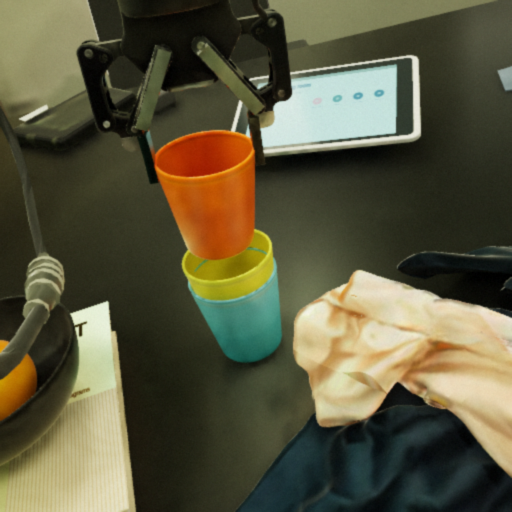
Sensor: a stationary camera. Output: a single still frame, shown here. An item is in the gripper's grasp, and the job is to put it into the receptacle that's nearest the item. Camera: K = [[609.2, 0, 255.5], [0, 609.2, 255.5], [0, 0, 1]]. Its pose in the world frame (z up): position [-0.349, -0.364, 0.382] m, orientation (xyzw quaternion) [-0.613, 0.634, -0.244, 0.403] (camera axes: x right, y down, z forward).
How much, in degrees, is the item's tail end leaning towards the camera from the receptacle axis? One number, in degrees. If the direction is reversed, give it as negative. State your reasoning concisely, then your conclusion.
If it were straight, the item would be seen about 58° from end-on
It's seen about 56° from end-on
Its tail end leans 58 - 56 = 2° towards the camera, so its bottom points away from the camera
=> 2
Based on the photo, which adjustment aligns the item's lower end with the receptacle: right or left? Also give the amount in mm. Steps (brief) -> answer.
Bottom at [221, 242], receptacle at [226, 253]
Gap along the axis ≈ 9.4 mm
Pushed straight in, it lands at [223, 251]
Its miss has a component of 2.2 px left
Scale that way ≈ 1.19 px/mm
Offset = 2.2 / 1.19 = 1.8 mm
=> 1.8 mm right
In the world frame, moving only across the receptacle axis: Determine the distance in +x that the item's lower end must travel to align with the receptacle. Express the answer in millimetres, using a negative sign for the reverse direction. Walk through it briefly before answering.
Move right ≈ 1.9 mm, along [0.28, -0.96, 0.00]
Move away from the camera ≈ -3.0 mm, along [0.96, 0.28, 0.00]
x: 1.9 × 0.28 + -3.0 × 0.96 = -2.3 mm
=> -2.3
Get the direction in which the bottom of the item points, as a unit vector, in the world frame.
[0.02, 0.09, -1.00]
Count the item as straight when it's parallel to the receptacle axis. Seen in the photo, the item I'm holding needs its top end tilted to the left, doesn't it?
Yes
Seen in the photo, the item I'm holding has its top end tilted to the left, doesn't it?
No
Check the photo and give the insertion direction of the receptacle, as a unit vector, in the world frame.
[0.00, 0.00, -1.00]
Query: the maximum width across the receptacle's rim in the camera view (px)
87
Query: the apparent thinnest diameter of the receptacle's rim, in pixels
47
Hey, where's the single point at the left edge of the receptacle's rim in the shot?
[184, 265]
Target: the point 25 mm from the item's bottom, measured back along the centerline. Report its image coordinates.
[216, 217]
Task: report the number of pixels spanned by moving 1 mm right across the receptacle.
1.2
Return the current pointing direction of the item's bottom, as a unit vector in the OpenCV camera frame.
[0.12, 0.80, 0.59]
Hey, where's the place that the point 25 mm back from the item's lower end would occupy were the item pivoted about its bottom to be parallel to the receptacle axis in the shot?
[213, 217]
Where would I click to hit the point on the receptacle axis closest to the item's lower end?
[223, 244]
